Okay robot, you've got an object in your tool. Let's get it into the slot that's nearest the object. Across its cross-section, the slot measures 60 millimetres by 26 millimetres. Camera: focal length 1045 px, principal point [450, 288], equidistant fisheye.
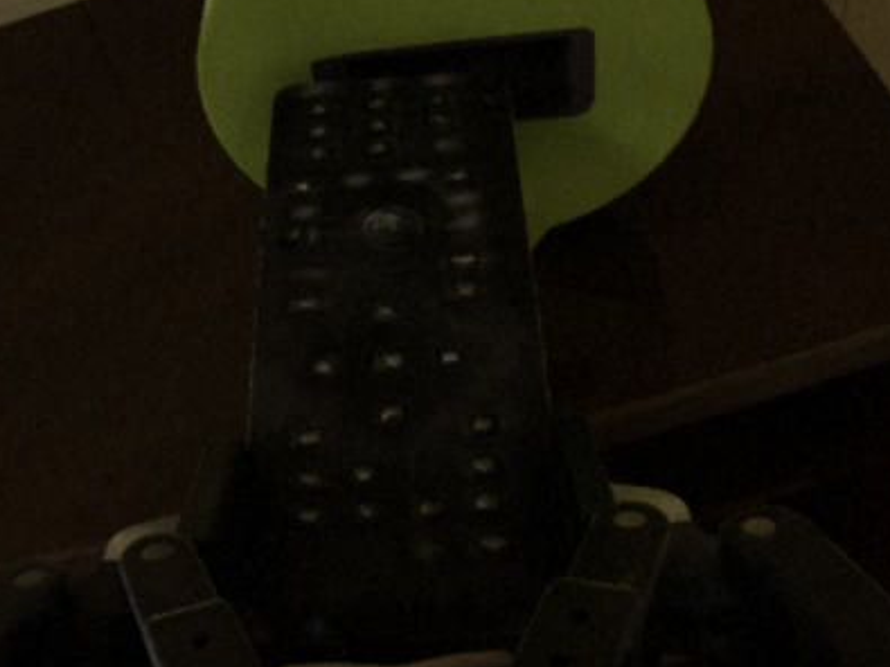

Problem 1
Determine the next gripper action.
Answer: Twist the object 4° anticlockwise, as seen from its rear end. Shift the object 16.7 mm to the right and 2.5 mm toward the viewer. Then push it straight in.
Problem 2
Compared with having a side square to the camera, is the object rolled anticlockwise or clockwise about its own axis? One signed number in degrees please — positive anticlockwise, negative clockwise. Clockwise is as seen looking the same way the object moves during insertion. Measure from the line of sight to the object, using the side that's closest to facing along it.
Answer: +3
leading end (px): [392, 107]
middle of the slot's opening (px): [457, 86]
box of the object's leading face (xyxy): [281, 68, 498, 145]
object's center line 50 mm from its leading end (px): [396, 260]
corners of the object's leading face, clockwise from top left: [281, 82], [498, 68], [498, 131], [294, 145]
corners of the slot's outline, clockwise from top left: [332, 62], [572, 35], [574, 109], [350, 134]
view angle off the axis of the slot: 43°
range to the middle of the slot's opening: 26.9 cm
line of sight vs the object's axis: 43°
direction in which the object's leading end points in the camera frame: [-0.05, -0.80, 0.60]
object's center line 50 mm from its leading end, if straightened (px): [395, 263]
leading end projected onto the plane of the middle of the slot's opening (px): [392, 96]
